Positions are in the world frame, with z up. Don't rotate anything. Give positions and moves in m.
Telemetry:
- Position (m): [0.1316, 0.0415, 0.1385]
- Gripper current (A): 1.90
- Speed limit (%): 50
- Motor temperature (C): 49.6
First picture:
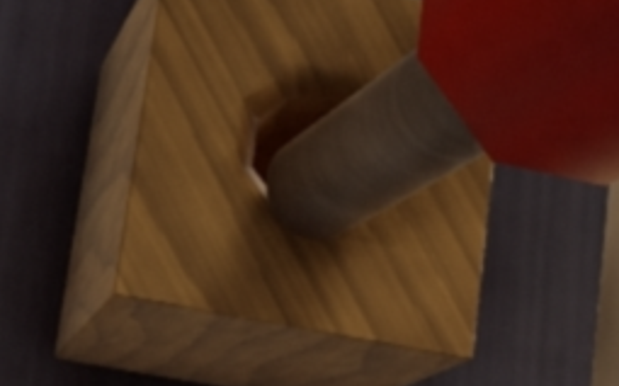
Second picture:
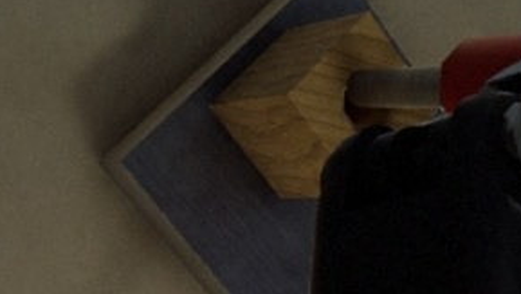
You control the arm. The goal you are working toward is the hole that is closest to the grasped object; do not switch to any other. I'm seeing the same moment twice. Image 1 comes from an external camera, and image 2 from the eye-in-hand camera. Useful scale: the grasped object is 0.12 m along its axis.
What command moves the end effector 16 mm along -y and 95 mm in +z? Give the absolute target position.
[0.1316, 0.0255, 0.2335]
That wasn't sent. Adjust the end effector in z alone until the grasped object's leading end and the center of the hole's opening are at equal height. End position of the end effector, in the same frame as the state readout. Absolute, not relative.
[0.1316, 0.0415, 0.1375]
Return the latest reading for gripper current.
1.90 A
